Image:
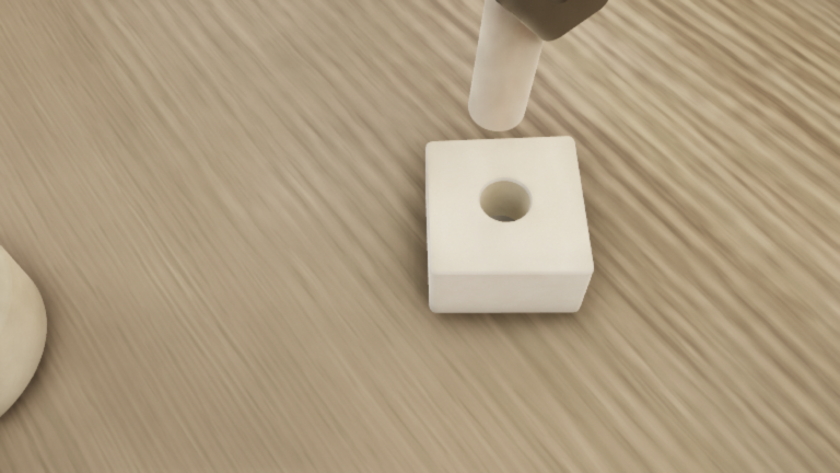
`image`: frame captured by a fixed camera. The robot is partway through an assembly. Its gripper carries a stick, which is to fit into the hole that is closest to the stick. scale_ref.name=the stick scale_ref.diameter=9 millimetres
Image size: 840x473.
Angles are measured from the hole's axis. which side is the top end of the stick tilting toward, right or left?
right

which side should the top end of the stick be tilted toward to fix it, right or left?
left
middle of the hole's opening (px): (505, 198)
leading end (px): (496, 109)
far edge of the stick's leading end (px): (499, 87)
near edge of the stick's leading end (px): (492, 132)
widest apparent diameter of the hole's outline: 52 px
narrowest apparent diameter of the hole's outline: 42 px
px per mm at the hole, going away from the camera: 4.5
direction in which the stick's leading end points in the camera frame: [-0.05, 0.48, 0.88]
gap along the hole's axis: 24 mm
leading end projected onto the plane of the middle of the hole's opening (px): (486, 195)
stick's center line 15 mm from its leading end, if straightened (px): (503, 40)
